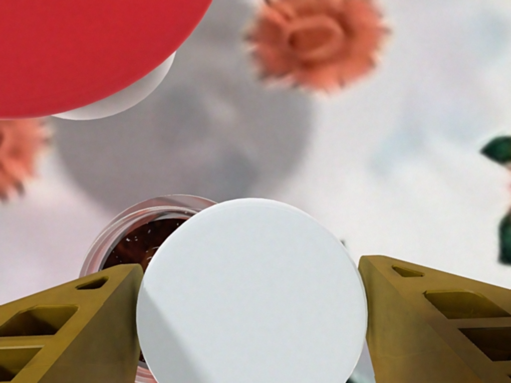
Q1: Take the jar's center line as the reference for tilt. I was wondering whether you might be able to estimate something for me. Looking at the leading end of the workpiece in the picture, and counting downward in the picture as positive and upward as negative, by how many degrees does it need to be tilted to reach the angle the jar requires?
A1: +14°

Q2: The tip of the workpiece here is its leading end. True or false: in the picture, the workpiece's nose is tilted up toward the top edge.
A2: True

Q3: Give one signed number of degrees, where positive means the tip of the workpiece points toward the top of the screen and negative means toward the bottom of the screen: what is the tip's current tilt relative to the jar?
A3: 14

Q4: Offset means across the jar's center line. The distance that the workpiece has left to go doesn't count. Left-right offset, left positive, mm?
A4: -26.4 mm

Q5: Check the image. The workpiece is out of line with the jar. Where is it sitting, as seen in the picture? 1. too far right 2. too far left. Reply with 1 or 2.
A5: 1

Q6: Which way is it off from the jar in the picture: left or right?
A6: Right

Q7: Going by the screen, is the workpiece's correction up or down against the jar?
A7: The correction is up on the screen.
